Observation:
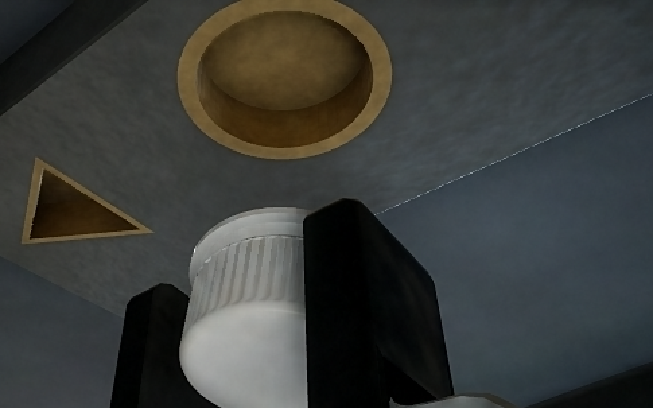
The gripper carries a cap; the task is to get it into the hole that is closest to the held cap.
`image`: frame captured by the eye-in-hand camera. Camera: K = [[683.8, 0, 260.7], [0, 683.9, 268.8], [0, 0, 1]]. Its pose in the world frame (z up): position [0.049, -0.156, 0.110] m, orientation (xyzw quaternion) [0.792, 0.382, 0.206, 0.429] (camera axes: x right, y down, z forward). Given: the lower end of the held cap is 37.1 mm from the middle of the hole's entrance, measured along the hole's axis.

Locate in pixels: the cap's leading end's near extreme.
(286, 204)

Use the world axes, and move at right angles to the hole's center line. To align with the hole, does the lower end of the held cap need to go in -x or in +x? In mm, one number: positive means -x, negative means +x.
+1

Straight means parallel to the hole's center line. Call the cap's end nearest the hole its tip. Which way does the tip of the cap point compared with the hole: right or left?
Right

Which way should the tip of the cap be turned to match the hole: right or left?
Left

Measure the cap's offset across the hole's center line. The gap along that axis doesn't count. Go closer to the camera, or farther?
Closer.

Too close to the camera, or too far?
Too far.

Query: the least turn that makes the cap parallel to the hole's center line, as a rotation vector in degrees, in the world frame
[2, 11, 0]

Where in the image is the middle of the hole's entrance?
(284, 86)

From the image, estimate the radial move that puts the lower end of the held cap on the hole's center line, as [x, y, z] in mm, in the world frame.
[-1.1, 1.2, 0.0]

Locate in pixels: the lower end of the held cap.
(286, 277)

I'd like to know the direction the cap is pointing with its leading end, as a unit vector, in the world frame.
[0.19, -0.03, -0.98]

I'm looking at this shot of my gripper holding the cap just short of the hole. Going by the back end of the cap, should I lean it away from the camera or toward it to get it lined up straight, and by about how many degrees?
Away from the camera, 10°

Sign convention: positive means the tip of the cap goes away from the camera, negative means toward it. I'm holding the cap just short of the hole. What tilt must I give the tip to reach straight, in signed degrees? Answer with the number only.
-10

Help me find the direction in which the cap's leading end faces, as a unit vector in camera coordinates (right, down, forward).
[0.09, -0.73, 0.68]
